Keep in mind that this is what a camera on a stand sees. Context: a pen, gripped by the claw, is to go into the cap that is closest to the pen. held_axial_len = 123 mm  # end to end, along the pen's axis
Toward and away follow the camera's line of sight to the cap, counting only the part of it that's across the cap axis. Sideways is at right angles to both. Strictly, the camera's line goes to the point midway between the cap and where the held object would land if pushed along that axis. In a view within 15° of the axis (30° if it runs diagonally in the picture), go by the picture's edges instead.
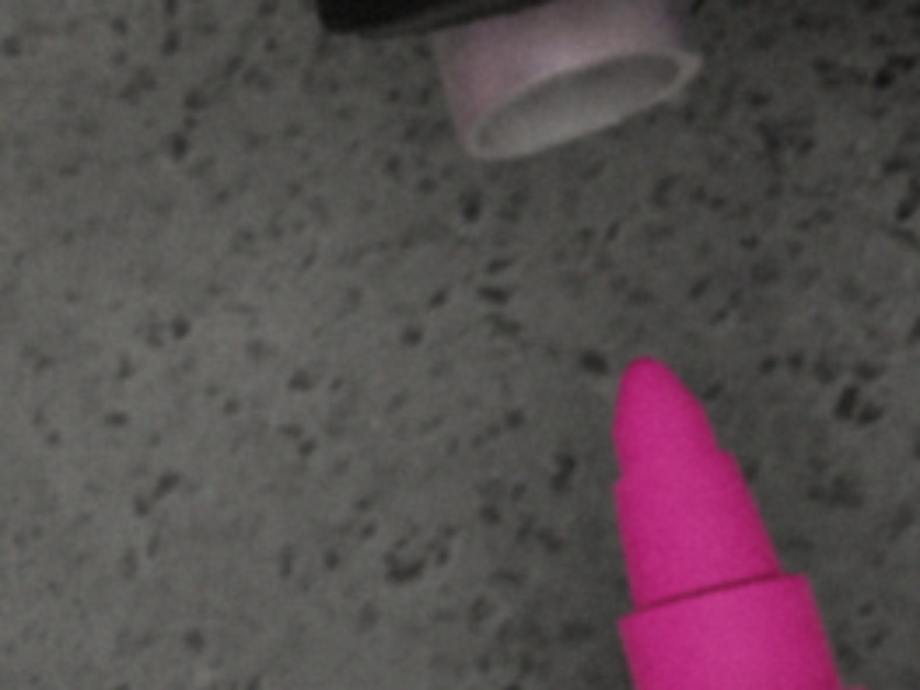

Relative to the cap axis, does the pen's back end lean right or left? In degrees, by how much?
0°

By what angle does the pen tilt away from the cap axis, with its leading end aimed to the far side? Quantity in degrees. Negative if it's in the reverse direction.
0

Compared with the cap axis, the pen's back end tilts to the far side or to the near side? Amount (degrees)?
0°

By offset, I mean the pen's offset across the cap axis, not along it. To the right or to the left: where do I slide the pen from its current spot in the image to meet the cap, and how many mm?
To the right, 0.8 mm

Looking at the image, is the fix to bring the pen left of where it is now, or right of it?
The fix is to bring it right.

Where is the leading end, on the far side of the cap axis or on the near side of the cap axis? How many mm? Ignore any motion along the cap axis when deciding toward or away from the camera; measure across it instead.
8.1 mm to the far side

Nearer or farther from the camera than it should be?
farther

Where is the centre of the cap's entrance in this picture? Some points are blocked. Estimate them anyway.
(576, 105)

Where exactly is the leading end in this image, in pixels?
(639, 359)

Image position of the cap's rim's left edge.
(476, 141)

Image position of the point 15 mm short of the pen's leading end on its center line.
(701, 568)

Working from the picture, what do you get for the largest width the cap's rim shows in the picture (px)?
214

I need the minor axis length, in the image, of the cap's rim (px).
60

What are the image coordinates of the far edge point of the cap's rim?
(584, 132)

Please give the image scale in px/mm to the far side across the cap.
4.7

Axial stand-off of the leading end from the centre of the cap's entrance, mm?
16.1 mm

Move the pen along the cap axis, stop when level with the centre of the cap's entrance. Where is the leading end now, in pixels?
(574, 144)
